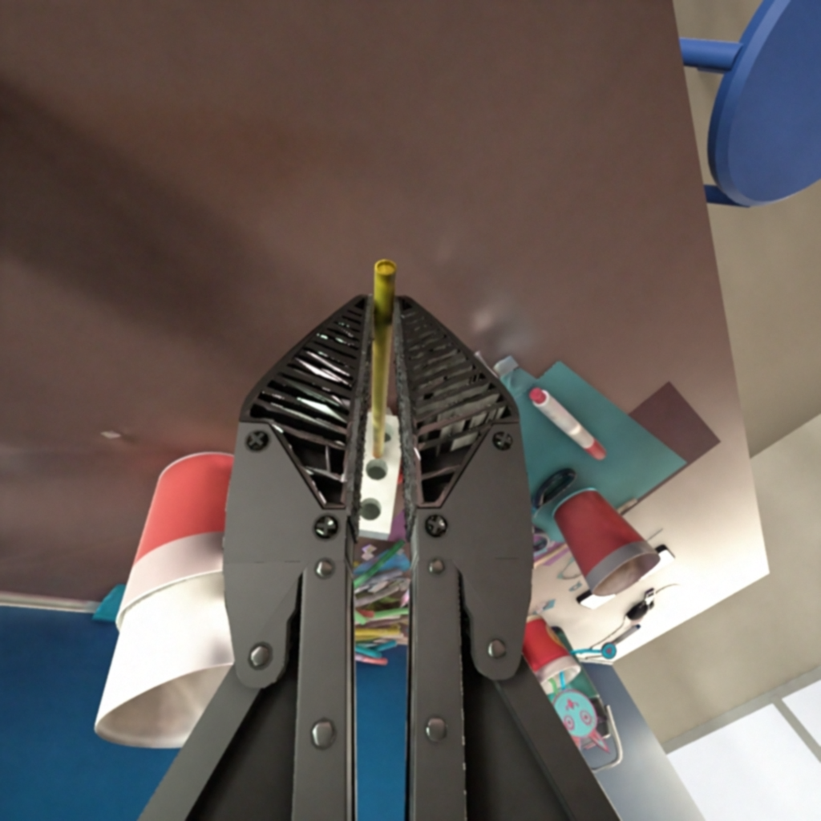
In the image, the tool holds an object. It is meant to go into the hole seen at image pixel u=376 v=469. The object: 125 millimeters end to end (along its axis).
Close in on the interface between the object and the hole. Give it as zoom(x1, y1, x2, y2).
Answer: zoom(330, 400, 430, 500)
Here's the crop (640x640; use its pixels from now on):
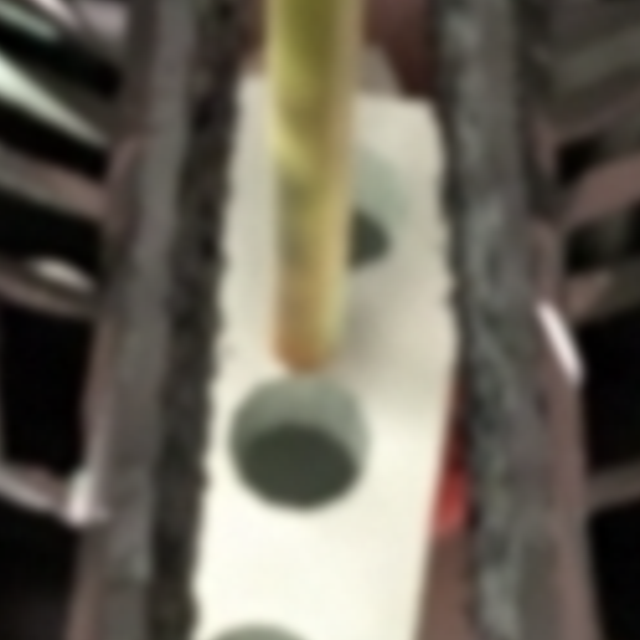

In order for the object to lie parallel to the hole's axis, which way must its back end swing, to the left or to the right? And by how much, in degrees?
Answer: 1° right

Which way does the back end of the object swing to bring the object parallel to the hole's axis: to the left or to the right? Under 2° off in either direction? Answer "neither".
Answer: neither

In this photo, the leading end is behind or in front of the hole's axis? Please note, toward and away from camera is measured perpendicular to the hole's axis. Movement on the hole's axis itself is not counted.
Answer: Behind

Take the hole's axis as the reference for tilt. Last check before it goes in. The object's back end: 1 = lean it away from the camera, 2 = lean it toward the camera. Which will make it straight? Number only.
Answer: 2

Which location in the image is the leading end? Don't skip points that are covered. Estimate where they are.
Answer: (304, 342)

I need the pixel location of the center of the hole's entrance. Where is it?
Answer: (299, 441)

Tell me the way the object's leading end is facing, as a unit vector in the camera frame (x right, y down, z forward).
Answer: [-0.08, 0.49, 0.87]

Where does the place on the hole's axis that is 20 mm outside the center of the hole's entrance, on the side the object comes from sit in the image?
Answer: (305, 375)

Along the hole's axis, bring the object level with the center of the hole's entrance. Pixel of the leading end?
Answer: (304, 344)

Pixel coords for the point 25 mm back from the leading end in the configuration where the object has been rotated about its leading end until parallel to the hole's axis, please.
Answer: (313, 247)
